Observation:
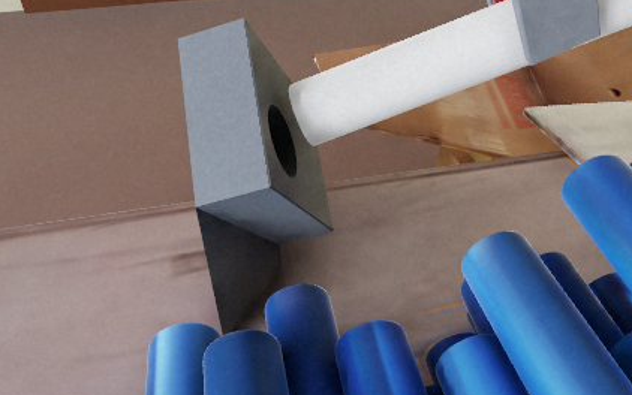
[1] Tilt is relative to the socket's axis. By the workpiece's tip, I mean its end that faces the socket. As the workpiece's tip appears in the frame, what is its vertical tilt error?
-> Tip tilted down
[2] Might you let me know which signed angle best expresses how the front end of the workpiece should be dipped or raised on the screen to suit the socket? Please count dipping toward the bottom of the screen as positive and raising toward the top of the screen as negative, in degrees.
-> -5°
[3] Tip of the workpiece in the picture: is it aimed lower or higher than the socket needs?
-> lower
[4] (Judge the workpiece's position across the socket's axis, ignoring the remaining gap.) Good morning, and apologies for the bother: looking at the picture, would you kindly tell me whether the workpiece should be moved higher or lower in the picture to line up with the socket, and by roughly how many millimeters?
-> Lower, by 7 mm
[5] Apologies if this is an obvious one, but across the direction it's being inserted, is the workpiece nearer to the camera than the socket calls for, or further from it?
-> further
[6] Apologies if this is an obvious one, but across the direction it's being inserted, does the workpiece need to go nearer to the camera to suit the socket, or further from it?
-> nearer
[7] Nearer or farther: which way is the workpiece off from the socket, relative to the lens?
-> Farther
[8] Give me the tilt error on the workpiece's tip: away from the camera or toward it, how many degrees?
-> Toward the camera, 3°
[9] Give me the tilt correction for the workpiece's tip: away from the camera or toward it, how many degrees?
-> Away from the camera, 3°
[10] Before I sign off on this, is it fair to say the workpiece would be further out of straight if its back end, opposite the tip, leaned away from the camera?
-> Yes
